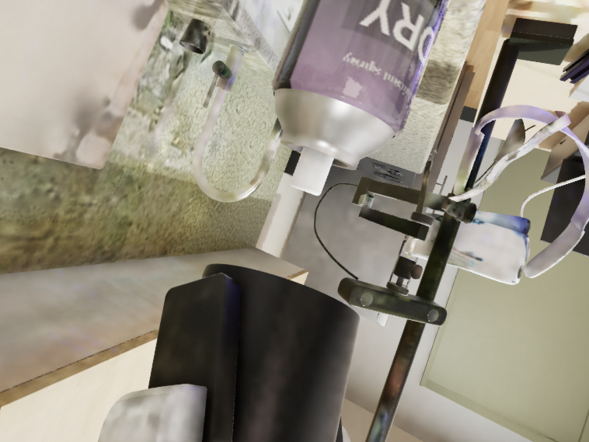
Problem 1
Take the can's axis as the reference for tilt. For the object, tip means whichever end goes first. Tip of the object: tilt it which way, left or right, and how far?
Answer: 3° to the right
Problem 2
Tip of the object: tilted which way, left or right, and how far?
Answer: 3° to the left
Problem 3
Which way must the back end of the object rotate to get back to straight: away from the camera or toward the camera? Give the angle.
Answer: Away from the camera, 24°
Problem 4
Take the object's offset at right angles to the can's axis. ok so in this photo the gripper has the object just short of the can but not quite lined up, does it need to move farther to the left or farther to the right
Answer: farther to the left
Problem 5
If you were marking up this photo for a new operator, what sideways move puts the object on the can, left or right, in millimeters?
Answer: Left, 4.9 mm
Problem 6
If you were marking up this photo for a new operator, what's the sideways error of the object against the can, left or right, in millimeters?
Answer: Right, 4.9 mm
